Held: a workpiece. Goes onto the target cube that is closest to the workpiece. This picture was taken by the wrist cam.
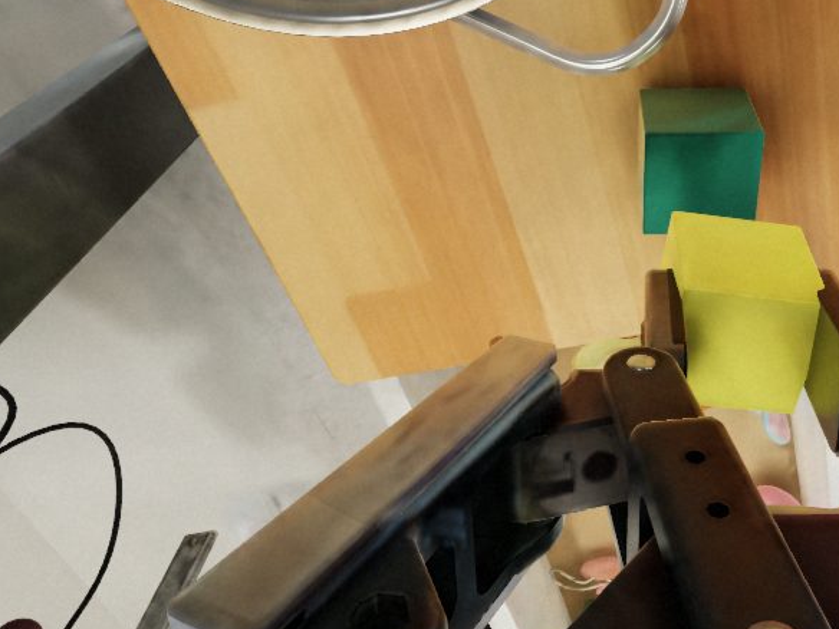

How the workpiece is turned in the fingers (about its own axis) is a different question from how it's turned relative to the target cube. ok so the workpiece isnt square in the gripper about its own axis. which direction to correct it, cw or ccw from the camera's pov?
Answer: ccw

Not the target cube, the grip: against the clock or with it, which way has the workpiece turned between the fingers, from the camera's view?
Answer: with

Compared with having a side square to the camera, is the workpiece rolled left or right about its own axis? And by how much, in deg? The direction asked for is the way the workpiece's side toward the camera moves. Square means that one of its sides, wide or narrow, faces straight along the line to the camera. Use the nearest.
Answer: 23° right

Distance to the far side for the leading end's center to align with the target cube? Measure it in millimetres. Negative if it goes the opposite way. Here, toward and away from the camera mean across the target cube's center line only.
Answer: -8

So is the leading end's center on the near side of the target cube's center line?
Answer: no

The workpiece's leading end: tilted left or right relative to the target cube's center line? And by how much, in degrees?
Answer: 0°

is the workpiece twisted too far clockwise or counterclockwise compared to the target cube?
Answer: clockwise

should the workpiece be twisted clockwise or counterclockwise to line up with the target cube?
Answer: counterclockwise

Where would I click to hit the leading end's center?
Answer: (722, 271)

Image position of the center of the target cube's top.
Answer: (701, 186)

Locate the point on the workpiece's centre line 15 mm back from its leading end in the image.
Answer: (731, 311)

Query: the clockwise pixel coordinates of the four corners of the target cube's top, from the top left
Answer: (644, 133), (766, 132), (754, 234), (642, 236)

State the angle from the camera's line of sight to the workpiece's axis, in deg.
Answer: 36

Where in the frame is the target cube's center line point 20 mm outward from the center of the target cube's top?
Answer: (712, 228)

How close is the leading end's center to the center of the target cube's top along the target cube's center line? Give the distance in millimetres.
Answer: 27 mm

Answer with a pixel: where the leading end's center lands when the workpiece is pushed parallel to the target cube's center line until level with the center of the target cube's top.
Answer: (708, 210)

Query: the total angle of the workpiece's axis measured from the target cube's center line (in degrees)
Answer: 1
